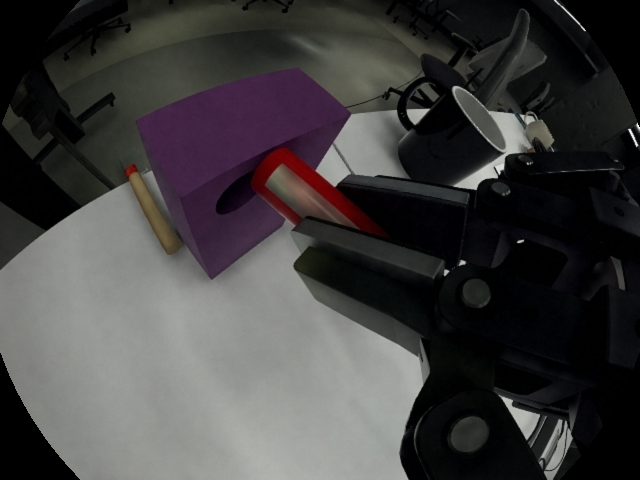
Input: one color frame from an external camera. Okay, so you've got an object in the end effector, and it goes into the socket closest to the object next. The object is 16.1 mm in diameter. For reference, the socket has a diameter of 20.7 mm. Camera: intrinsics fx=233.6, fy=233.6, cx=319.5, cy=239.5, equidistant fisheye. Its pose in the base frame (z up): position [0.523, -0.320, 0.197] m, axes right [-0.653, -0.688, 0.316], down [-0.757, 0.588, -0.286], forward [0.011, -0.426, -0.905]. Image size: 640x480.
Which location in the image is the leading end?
(270, 169)
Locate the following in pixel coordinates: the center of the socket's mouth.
(242, 192)
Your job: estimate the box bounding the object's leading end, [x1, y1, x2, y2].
[250, 147, 288, 190]
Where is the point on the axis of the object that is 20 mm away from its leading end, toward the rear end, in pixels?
(319, 210)
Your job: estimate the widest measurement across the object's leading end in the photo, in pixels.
53 px
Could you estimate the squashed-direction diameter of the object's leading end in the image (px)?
22 px
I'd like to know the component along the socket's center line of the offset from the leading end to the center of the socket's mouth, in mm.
1.3 mm
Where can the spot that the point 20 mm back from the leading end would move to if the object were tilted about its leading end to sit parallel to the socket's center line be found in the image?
(312, 218)
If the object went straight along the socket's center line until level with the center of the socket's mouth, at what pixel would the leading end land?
(267, 166)
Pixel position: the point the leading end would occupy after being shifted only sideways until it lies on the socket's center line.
(244, 195)
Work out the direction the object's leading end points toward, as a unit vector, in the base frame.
[0.99, 0.10, -0.10]
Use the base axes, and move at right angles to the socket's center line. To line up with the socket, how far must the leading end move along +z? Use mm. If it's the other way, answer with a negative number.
-7.3
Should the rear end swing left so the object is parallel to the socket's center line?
Yes
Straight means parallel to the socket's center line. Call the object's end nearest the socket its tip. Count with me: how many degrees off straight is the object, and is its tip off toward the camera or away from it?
3 degrees, away from the camera.
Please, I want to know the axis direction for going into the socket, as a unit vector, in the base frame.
[1.00, 0.00, 0.00]
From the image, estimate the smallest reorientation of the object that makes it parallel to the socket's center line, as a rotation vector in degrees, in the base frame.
[0, -6, -6]
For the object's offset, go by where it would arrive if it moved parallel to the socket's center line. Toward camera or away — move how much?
3.2 mm away from the camera.
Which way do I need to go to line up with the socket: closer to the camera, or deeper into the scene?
Deeper into the scene.
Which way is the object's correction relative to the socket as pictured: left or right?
Left
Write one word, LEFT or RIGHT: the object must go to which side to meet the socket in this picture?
LEFT
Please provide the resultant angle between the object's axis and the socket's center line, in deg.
8°
